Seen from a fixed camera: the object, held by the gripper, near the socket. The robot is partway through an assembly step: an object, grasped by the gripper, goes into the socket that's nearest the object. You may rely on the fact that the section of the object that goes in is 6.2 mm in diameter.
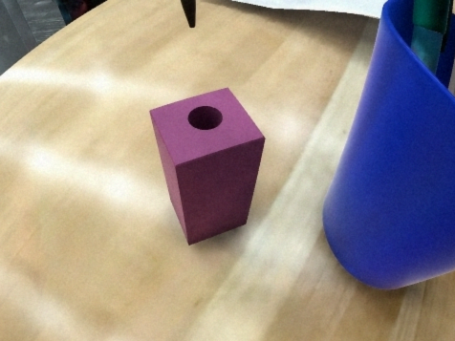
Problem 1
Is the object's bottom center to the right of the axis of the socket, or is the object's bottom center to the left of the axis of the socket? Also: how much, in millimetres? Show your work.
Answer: Bottom at (192, 26), socket at (205, 117)
Gap along the axis ≈ 25.5 mm
Pushed straight in, it lands at (197, 95)
Its miss has a component of 6.0 px to the left
Scale that way ≈ 3.23 px/mm
Offset = 6.0 / 3.23 = 1.9 mm
Answer: 1.9 mm left

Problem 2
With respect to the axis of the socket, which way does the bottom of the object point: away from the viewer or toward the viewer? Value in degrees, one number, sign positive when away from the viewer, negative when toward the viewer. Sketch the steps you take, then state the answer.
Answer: If it were straight, the object would be seen about 63° from end-on
It's seen about 57° from end-on
Its upper end leans 63 - 57 = 6° toward the viewer, so its bottom points away from the viewer
Answer: 6

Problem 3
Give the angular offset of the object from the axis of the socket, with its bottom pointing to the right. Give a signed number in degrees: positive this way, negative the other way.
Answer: 3

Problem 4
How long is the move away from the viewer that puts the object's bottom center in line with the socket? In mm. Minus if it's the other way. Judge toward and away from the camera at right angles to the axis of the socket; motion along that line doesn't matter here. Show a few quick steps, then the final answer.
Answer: Bottom at (192, 26), socket at (205, 117)
Gap along the axis ≈ 25.5 mm
Pushed straight in, it lands at (197, 95)
Its miss has a component of 22.4 px away from the viewer
Scale that way ≈ 2.11 px/mm
Offset = 22.4 / 2.11 = 10.6 mm
Answer: -10.6

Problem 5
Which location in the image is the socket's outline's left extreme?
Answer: (187, 118)

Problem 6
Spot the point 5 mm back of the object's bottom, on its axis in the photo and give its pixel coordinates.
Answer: (189, 11)

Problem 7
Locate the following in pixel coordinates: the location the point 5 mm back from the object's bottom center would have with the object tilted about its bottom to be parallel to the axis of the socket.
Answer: (191, 10)
